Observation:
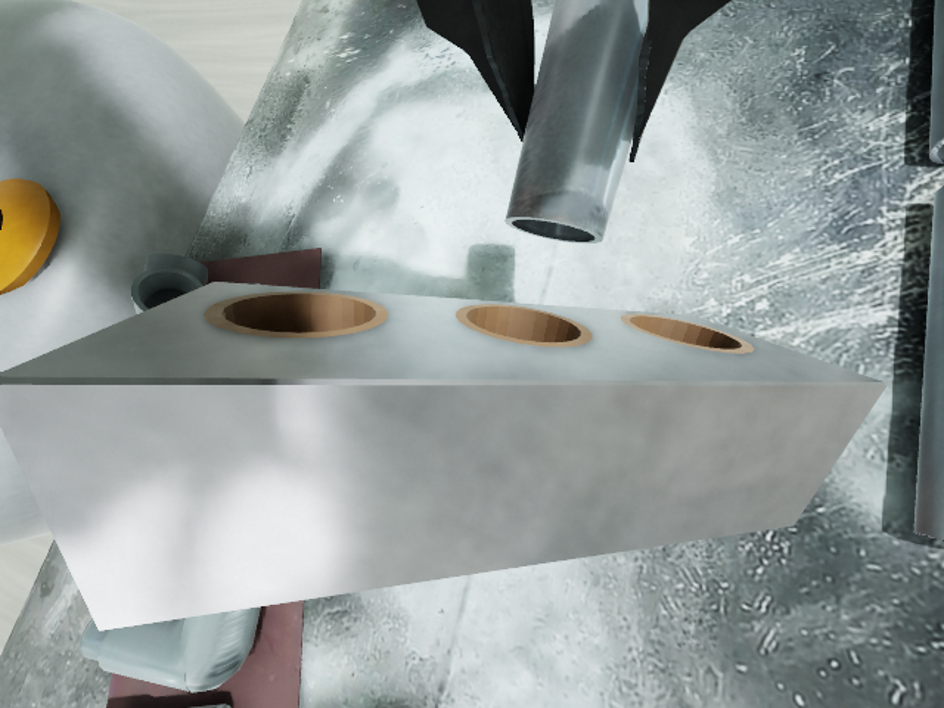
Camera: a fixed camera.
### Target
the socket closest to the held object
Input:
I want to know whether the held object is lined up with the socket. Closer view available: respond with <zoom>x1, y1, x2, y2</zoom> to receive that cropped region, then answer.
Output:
<zoom>300, 0, 770, 470</zoom>
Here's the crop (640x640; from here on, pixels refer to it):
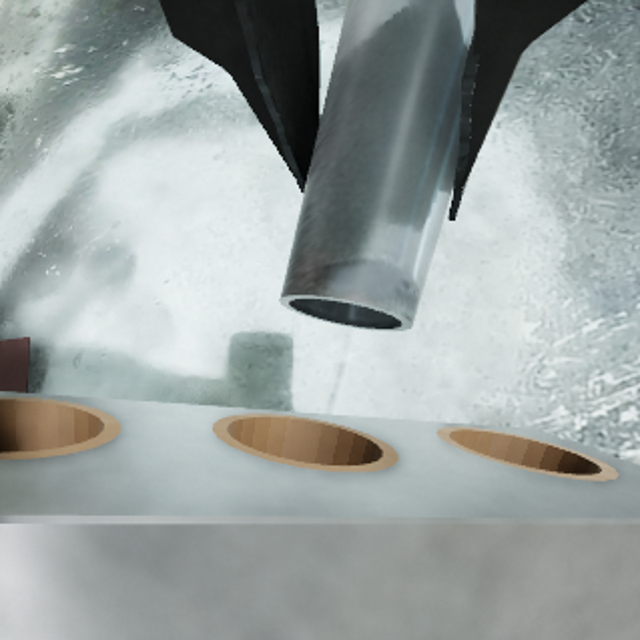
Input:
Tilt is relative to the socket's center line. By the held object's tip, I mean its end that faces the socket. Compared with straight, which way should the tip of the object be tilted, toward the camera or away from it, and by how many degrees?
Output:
Away from the camera, 10°
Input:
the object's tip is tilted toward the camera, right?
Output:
yes
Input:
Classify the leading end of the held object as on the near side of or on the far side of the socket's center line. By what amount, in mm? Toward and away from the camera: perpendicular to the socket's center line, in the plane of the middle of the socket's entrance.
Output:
13 mm to the far side
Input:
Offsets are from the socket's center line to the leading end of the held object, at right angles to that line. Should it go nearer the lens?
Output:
Yes
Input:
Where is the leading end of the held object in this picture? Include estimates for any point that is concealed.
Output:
(344, 315)
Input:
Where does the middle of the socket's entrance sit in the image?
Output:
(304, 437)
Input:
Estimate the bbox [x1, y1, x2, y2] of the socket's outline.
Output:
[226, 416, 382, 466]
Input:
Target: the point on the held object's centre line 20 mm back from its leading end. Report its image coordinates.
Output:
(374, 198)
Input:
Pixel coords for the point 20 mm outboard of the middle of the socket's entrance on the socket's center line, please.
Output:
(326, 318)
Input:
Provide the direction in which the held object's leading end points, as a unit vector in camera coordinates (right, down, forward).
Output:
[-0.22, 0.95, 0.21]
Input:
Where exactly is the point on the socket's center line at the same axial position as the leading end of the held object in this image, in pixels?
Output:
(327, 313)
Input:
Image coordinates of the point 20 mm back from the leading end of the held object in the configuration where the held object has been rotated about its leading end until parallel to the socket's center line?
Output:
(369, 190)
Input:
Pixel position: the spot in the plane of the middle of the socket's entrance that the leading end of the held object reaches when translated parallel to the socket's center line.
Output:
(322, 423)
